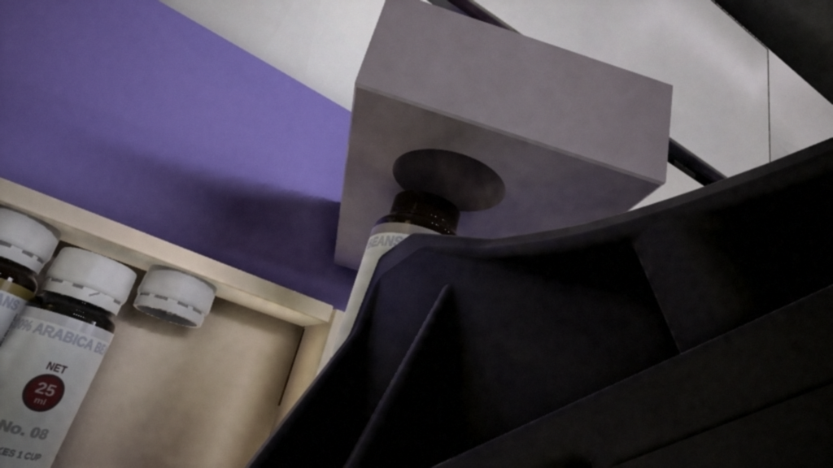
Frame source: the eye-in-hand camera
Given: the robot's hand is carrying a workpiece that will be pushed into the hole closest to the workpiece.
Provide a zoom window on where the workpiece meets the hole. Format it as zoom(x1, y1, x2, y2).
zoom(330, 60, 550, 280)
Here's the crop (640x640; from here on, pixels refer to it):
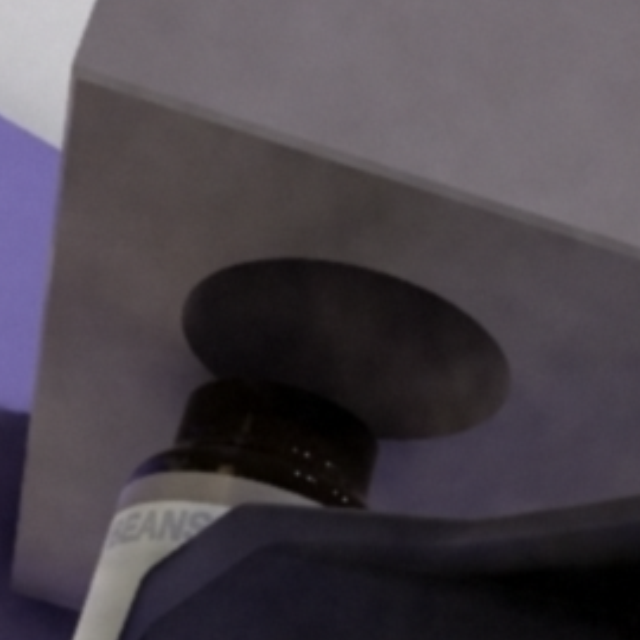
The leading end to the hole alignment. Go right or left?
right
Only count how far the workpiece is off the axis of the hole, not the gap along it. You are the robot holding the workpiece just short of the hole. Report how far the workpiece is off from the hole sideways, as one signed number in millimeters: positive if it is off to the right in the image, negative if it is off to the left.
-3.6 mm
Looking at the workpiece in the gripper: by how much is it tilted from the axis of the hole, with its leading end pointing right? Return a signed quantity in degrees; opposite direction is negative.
0.7
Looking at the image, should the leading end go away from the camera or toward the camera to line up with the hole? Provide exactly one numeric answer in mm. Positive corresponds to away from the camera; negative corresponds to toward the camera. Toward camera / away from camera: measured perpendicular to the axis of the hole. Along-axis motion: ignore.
-11.0
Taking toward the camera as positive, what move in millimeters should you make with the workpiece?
11.0 mm
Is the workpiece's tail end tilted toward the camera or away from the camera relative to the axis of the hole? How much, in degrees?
away, 0.4 degrees
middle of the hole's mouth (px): [343, 356]
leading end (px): [281, 430]
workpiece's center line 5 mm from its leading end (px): [268, 478]
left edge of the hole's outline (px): [181, 313]
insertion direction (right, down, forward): [0.24, -0.88, 0.40]
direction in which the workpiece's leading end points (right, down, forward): [0.26, -0.88, 0.39]
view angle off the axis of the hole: 60.5 degrees
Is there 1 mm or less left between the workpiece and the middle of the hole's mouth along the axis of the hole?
no
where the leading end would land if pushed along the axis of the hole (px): [289, 403]
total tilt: 0.8 degrees
